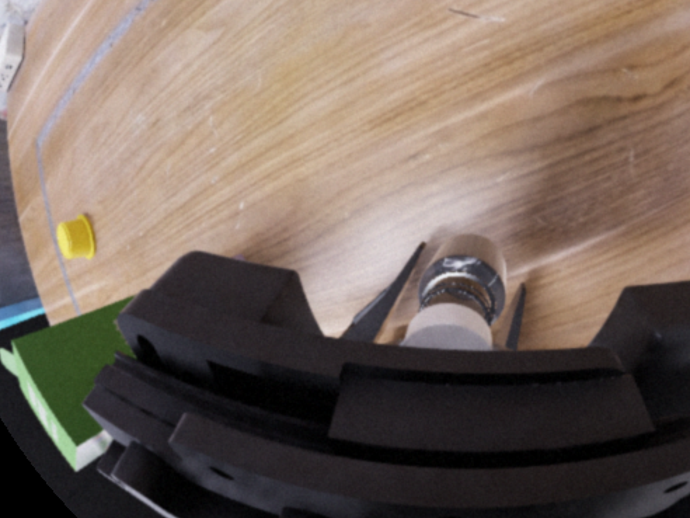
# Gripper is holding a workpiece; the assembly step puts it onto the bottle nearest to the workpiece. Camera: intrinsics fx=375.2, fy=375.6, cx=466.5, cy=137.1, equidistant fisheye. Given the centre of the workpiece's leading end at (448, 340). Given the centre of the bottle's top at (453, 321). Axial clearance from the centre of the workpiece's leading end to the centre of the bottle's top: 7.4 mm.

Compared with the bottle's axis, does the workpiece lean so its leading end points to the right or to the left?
Left
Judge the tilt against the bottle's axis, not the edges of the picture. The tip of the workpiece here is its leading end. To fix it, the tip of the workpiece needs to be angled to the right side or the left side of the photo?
It needs to be angled to the right side.
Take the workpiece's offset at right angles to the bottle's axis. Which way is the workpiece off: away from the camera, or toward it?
away
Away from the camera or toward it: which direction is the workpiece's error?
Away from the camera.
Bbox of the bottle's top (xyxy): [417, 288, 490, 351]
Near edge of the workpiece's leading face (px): (459, 304)
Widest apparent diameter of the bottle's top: 73 px
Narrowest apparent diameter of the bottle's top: 62 px
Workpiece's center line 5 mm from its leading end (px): (448, 345)
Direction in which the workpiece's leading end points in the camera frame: [0.01, 0.00, 1.00]
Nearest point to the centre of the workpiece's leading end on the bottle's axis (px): (451, 328)
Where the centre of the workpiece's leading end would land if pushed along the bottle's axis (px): (451, 332)
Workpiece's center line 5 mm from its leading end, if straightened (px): (447, 345)
